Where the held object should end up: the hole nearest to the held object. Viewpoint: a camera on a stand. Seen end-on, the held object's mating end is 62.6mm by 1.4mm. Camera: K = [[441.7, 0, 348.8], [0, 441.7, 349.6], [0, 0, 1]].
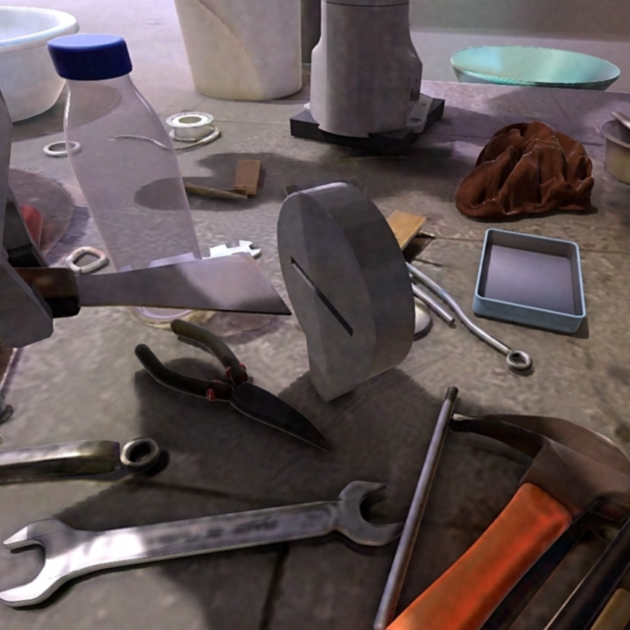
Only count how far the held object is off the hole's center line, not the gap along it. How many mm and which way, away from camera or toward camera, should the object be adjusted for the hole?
21.4 mm toward the camera.
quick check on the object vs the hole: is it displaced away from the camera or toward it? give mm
away from the camera, 21.4 mm
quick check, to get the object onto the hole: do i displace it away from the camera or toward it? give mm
toward the camera, 21.4 mm
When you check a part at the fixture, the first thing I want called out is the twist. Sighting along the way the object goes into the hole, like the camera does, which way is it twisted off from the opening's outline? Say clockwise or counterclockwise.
counterclockwise
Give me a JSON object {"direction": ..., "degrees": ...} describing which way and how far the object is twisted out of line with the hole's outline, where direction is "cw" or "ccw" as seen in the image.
{"direction": "ccw", "degrees": 3}
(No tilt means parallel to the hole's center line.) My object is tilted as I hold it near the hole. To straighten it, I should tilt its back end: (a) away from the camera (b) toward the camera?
a
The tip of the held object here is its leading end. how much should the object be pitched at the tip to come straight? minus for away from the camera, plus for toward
+8°
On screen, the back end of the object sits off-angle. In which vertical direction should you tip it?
Down
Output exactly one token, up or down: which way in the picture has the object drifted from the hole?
up
